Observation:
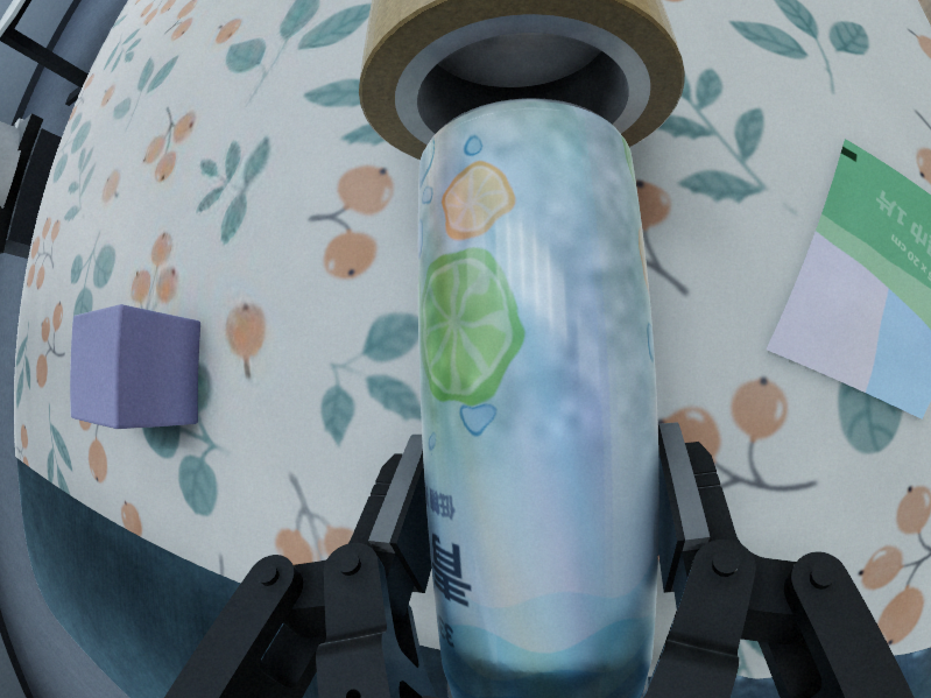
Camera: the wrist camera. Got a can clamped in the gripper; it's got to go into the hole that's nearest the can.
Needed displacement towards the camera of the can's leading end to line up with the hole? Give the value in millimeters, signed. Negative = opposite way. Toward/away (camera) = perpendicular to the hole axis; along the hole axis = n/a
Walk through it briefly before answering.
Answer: Leading end at [524, 150], hole at [523, 104]
Gap along the axis ≈ 12.1 mm
Pushed straight in, it lands at [521, 114]
Its miss has a component of 9.2 px further from the camera
Scale that way ≈ 2.01 px/mm
Offset = 9.2 / 2.01 = 4.6 mm
=> 4.6
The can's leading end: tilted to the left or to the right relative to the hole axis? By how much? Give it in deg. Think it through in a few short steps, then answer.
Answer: Leading end at [524, 150]
50 mm back along its center line: [535, 335]
If it were straight, that would be at [538, 335]
The difference has a component of 2.7 px to the left
At about 4.16 px/mm, that's 2.7 / 4.16 = 0.6 mm
Its back end leans asin(0.6 / 50) = 1° that way, so its leading end points to the right
=> Right, 1°
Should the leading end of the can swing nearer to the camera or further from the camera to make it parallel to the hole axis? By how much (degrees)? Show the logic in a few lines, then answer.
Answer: If it were straight, the can would be seen about 60° from end-on
It's seen about 60° from end-on
Its back end leans 60 - 60 = 0°
=> 0°
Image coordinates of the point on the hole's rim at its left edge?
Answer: [420, 116]
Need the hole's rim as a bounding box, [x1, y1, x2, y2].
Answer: [417, 33, 628, 154]
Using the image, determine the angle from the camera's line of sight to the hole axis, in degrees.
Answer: 54°
